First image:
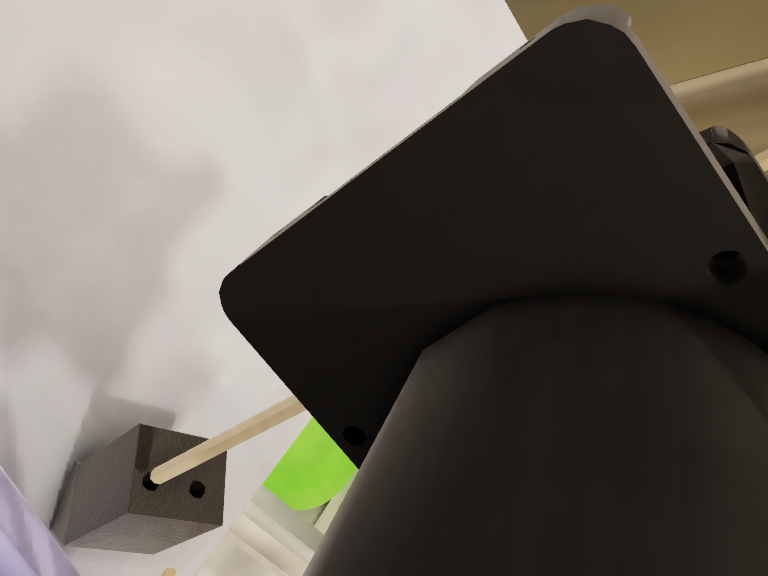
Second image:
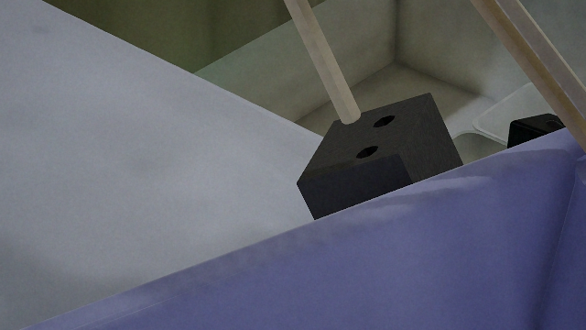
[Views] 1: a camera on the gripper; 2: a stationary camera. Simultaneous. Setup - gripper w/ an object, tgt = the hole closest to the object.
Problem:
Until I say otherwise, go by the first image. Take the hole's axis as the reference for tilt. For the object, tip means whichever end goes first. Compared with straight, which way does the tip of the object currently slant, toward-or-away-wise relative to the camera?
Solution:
Toward the camera
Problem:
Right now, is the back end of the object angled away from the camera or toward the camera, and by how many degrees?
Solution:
Away from the camera, 4 degrees
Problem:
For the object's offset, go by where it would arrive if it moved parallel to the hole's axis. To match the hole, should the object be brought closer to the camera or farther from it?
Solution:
Farther
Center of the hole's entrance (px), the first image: (151, 481)
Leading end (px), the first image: (155, 476)
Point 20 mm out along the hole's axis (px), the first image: (176, 467)
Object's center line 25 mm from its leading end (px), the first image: (194, 456)
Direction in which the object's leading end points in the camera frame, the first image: [-0.73, 0.44, 0.52]
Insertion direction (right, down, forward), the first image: [-0.69, 0.44, 0.58]
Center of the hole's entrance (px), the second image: (367, 152)
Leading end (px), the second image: (352, 120)
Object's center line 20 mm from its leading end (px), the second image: (324, 62)
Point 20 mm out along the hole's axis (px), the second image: (340, 96)
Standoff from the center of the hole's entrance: 13.1 mm
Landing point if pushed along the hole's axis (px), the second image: (370, 157)
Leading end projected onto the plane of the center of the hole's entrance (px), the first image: (139, 486)
